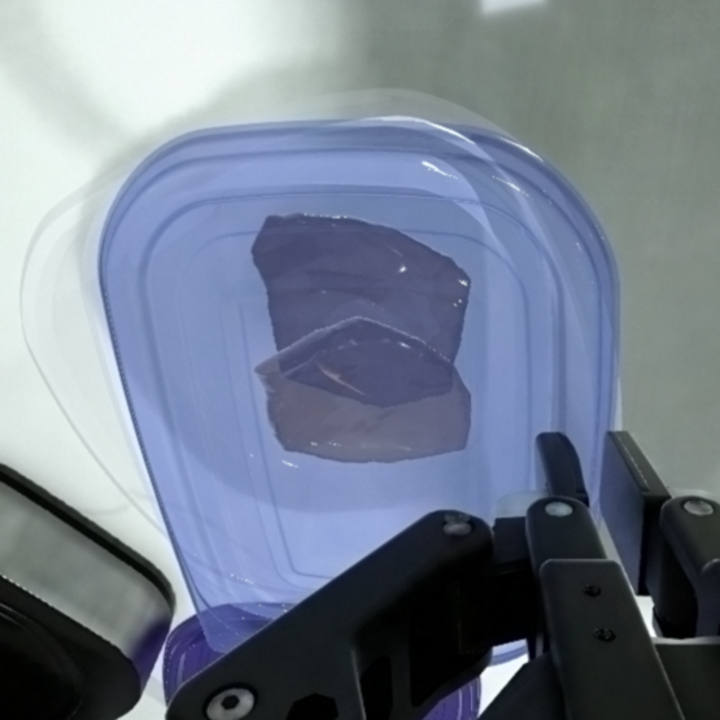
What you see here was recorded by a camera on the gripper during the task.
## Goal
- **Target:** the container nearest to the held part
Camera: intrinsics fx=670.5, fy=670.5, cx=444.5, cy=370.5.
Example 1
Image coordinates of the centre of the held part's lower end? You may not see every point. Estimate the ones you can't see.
(368, 453)
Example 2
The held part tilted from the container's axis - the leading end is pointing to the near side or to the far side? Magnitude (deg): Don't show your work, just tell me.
1° to the far side
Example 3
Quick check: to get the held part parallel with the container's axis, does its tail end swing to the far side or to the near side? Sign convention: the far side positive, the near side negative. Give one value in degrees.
1
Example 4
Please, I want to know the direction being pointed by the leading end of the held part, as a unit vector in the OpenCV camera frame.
[0.08, -0.51, 0.86]
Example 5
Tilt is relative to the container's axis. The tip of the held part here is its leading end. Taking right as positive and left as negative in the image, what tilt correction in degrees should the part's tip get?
-4°
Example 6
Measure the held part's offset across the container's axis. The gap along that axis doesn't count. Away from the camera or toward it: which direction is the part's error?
Toward the camera.
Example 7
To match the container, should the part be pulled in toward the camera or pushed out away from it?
Pushed out
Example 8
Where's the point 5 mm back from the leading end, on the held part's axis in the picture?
(364, 465)
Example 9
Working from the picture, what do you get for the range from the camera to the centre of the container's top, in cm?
18.6 cm
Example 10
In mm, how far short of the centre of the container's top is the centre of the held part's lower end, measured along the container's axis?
8.4 mm
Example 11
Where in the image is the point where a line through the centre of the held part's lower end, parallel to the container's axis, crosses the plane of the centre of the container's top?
(372, 433)
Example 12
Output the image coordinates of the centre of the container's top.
(333, 443)
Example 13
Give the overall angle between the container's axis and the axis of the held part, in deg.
4
